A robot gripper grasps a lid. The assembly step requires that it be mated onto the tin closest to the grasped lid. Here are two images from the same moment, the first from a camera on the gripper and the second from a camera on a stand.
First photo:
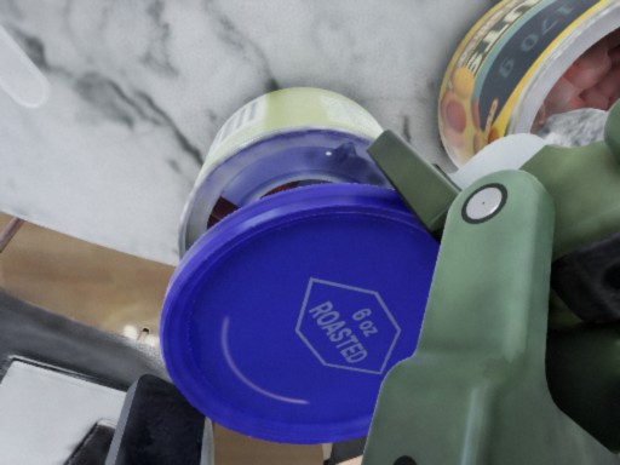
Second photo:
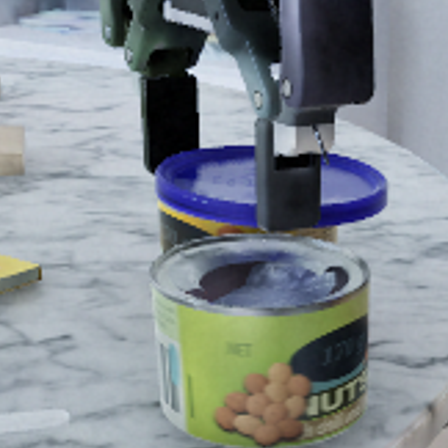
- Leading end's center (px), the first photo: (327, 326)
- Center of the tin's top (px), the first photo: (310, 254)
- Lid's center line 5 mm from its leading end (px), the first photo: (330, 339)
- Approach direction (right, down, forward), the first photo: [-0.09, -0.50, 0.86]
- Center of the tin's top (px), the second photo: (261, 267)
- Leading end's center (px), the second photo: (273, 193)
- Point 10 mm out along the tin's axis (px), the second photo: (260, 243)
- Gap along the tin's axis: 29.6 mm
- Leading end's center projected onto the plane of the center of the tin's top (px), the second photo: (273, 267)
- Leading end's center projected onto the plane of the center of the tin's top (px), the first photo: (316, 265)

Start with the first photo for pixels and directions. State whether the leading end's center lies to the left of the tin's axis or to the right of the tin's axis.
Right

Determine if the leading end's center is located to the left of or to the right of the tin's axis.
Right

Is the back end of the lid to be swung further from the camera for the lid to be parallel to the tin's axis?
No

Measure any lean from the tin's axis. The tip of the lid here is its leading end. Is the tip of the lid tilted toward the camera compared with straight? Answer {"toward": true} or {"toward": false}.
{"toward": true}

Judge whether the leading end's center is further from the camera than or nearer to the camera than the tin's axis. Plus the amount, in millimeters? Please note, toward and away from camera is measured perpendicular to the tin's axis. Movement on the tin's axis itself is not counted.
4.9 mm further

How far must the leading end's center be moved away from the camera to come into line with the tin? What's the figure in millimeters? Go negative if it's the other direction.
-4.9

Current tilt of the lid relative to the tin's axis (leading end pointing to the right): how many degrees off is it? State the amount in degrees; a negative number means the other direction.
-1

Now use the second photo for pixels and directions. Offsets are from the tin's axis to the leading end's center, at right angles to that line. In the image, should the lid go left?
Yes

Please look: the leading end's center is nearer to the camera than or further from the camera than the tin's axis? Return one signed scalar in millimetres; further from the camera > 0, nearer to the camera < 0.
+0.5

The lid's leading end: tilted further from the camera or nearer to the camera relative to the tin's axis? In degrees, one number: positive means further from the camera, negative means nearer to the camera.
0
